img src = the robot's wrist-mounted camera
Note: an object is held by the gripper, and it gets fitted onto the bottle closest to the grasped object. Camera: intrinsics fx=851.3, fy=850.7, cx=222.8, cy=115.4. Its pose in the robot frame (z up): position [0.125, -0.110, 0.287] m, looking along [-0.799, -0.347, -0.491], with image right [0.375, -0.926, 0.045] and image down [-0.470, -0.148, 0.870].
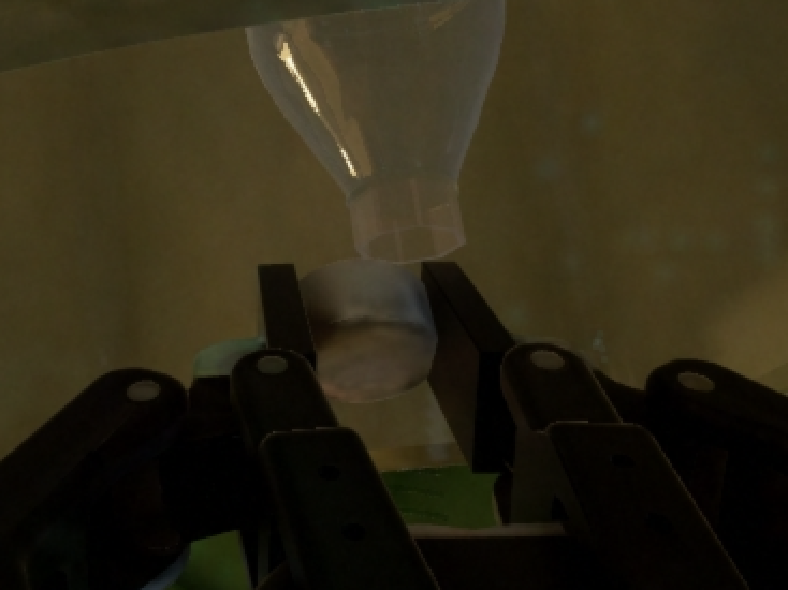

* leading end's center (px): (355, 302)
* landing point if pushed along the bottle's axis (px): (348, 244)
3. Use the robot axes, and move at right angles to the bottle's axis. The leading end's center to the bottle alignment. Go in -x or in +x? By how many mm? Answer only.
+x, 3 mm
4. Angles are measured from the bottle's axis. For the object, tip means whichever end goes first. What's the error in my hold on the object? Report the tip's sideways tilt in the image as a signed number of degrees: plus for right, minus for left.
-3°
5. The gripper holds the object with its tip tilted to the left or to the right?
The tip is tilted to the left.
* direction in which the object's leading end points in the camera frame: [-0.02, -0.64, 0.77]
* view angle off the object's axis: 53°
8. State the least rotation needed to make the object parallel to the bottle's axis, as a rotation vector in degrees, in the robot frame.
[9, -19, 0]
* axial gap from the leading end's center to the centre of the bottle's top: 12 mm
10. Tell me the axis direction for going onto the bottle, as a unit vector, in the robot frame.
[0.00, 0.00, -1.00]
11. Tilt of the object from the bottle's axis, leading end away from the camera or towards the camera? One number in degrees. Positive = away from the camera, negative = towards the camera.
21
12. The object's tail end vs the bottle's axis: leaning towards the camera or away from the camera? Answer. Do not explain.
towards
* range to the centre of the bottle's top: 18.3 cm
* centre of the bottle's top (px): (410, 245)
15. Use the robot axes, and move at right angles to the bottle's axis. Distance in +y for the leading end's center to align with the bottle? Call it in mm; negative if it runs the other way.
-13
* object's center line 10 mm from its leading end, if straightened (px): (361, 353)
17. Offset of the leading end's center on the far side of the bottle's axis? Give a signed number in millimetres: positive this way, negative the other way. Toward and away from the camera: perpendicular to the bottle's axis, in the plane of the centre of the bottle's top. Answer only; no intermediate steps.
-5
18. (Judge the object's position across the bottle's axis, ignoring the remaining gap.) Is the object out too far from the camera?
No
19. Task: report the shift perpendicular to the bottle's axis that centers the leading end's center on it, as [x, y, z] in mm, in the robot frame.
[2.8, -13.1, 0.0]
